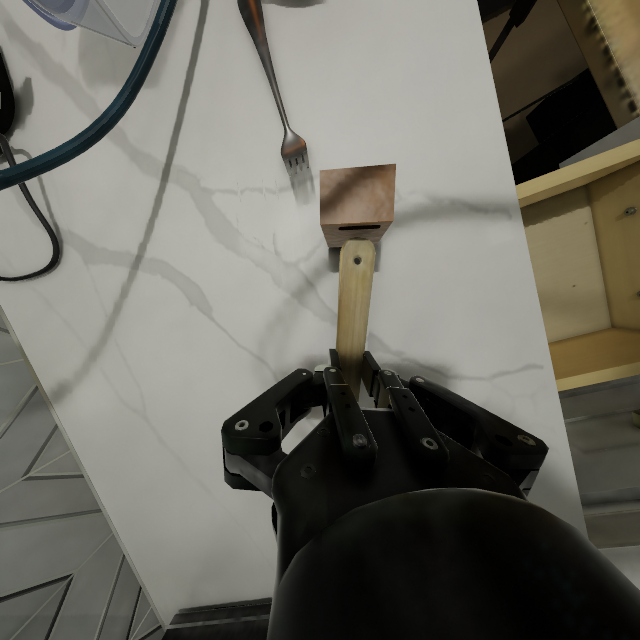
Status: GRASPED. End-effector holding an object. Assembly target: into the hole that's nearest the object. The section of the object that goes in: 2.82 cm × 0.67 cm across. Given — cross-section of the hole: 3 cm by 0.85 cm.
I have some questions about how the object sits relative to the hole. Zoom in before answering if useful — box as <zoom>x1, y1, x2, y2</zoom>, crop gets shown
<zoom>280, 190, 430, 340</zoom>
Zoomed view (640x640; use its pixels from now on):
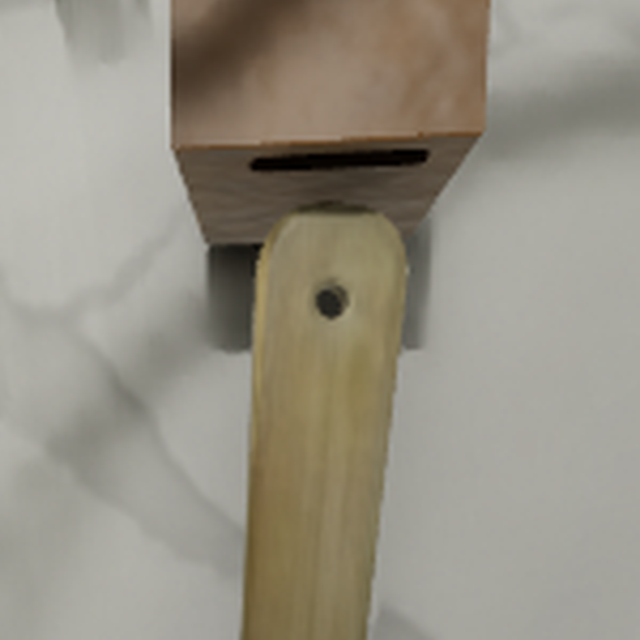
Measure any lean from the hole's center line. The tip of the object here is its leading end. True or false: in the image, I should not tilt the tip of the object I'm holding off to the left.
False
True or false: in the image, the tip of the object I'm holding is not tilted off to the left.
True
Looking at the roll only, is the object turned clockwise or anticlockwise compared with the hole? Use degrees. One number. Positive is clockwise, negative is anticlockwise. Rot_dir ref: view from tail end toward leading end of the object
8
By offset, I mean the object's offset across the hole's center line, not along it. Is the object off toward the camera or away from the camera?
away from the camera
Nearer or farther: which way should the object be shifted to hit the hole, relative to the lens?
Nearer
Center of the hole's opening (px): [337, 160]
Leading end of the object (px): [337, 204]
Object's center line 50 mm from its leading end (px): [313, 473]
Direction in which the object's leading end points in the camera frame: [0.06, -0.99, -0.16]
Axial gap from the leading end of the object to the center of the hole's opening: 3.9 mm
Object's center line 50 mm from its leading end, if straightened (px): [331, 474]
